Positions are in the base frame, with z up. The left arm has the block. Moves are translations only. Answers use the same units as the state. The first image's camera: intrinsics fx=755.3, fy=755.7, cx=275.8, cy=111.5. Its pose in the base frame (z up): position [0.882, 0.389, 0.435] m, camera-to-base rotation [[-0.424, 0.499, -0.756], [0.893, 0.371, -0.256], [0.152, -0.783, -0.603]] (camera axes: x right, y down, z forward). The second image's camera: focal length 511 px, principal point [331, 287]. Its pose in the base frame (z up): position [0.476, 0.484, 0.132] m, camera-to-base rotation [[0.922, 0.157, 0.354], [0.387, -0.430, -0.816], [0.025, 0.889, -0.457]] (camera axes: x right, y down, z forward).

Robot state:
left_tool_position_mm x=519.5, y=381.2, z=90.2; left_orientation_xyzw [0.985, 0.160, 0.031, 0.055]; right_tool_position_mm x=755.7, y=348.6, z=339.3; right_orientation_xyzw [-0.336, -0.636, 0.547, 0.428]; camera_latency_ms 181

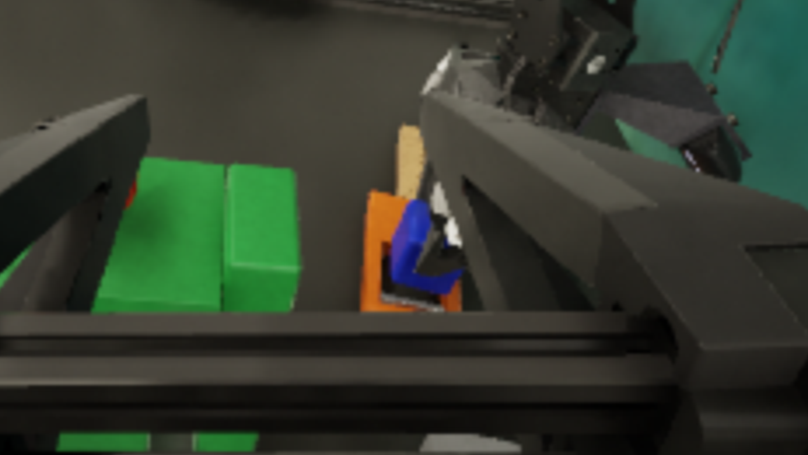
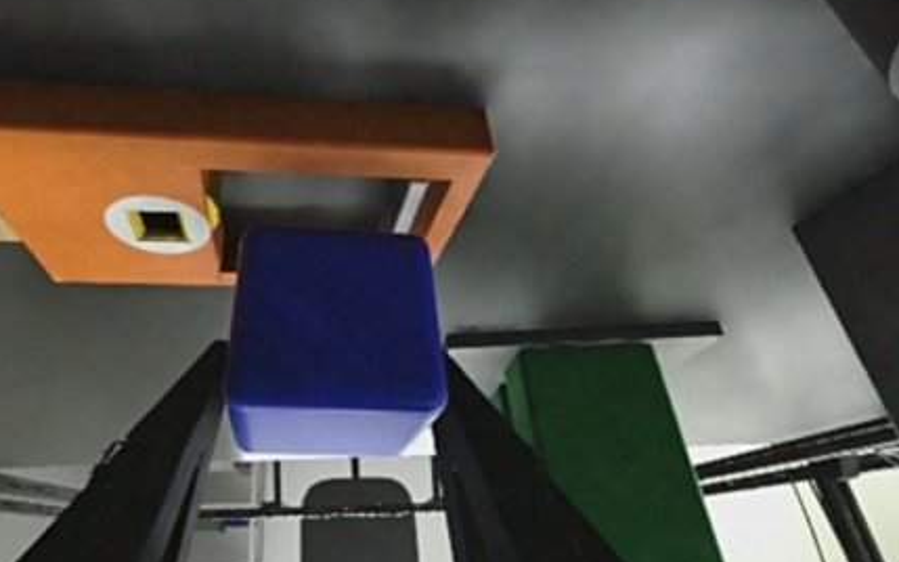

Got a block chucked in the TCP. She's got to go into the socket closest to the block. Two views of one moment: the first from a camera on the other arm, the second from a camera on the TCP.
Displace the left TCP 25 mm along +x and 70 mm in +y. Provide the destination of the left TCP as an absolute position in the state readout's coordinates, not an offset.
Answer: x=544.5, y=451.2, z=90.2
